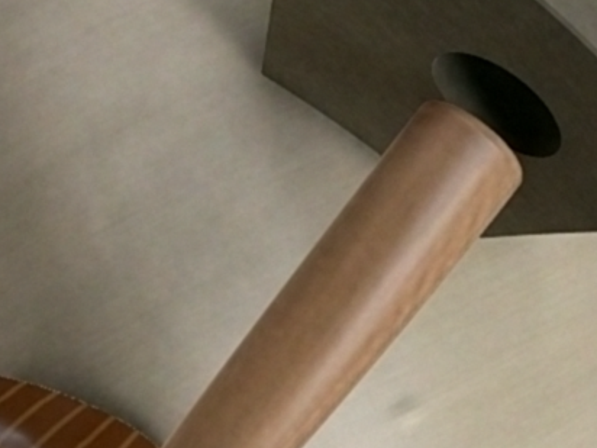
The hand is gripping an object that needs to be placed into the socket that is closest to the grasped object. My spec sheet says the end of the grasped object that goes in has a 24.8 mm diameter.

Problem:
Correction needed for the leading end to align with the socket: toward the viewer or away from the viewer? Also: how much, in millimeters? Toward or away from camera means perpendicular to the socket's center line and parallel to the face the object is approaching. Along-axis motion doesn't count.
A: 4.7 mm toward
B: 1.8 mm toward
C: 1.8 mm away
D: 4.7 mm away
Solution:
B

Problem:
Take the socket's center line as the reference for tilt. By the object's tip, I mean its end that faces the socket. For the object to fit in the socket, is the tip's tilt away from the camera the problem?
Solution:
No

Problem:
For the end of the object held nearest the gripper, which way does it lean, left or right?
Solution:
left

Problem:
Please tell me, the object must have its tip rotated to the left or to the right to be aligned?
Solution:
To the left.

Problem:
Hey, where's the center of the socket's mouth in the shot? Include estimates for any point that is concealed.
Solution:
(495, 106)

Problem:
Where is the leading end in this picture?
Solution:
(476, 136)

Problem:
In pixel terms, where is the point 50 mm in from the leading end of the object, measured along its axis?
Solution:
(332, 320)

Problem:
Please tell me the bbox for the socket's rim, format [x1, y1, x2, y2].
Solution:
[432, 52, 560, 157]

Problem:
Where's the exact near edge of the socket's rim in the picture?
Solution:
(516, 76)

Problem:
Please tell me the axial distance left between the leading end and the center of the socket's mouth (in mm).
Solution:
8.0 mm

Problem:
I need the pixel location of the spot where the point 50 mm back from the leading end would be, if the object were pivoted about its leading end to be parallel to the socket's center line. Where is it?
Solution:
(340, 328)

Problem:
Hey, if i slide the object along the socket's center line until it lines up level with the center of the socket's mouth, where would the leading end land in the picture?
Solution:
(494, 110)

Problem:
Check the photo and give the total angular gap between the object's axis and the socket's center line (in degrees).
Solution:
9 degrees
